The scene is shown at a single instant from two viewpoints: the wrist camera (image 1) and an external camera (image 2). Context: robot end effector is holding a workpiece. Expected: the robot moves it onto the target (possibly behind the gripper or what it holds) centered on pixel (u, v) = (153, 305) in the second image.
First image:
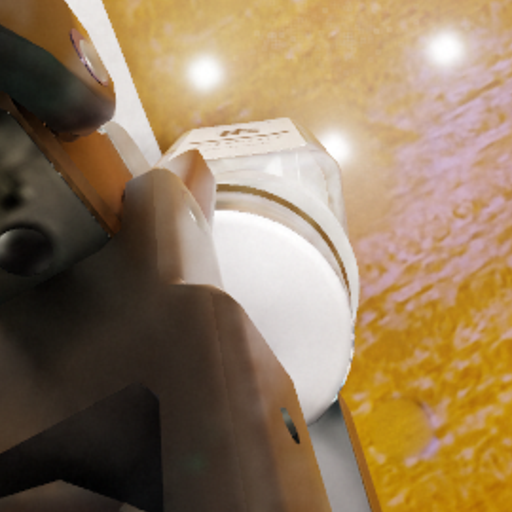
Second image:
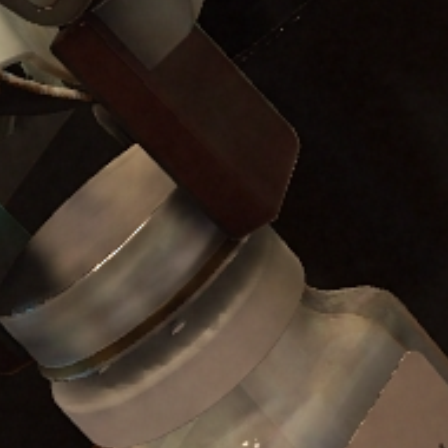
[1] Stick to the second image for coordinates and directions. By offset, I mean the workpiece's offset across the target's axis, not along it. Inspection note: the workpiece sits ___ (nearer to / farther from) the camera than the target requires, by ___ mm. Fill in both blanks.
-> Farther from, 3.1 mm
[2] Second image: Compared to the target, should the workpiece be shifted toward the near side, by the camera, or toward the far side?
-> Toward the near side, 3.1 mm.
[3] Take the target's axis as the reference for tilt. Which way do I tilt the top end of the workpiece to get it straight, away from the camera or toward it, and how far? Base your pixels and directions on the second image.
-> Toward the camera, 4 degrees
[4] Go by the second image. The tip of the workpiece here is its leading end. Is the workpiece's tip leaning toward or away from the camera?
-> It's leaning toward the camera.
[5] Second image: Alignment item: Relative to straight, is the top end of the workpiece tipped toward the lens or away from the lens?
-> The top end is tipped 4° away from the lens.
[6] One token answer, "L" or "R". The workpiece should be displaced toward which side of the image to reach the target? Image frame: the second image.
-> L
